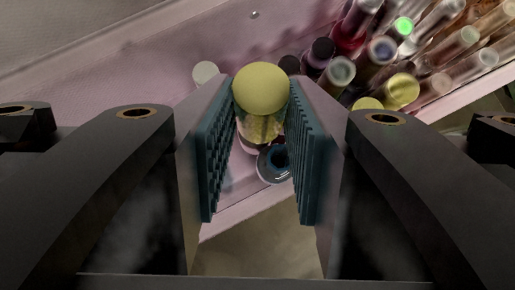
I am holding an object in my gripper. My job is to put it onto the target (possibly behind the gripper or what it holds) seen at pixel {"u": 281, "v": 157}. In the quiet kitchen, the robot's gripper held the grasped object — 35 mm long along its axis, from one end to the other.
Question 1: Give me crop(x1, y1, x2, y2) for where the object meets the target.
crop(190, 70, 310, 190)
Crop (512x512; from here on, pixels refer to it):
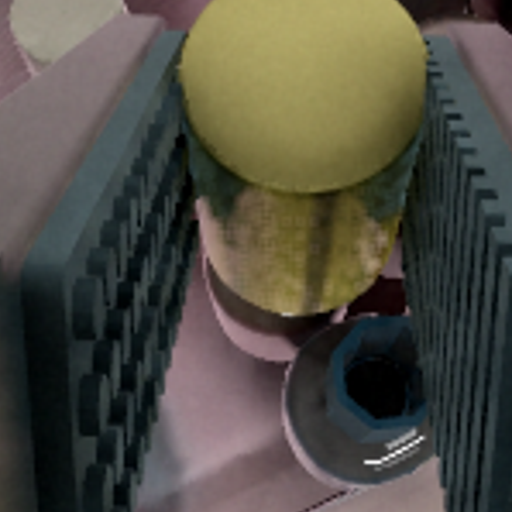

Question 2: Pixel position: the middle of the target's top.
(390, 372)

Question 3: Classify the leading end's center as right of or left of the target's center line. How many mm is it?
Left, 12.8 mm

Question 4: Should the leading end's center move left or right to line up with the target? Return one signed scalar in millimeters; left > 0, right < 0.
-12.8

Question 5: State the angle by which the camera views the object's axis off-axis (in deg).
19.8°

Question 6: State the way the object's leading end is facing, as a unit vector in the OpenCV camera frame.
[-0.01, 0.26, 0.96]

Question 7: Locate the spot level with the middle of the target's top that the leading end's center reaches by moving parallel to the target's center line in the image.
(295, 284)

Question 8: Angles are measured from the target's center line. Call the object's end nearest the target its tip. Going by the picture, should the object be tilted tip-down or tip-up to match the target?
tip-up

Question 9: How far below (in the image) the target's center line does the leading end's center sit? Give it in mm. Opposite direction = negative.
-12.1

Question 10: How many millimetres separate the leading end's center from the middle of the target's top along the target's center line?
Can't tell exactly when looking along the axis: roughly 33 to 50 mm. A side view would help.

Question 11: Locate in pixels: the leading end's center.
(298, 222)

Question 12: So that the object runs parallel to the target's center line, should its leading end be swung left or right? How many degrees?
Right, 0.1°
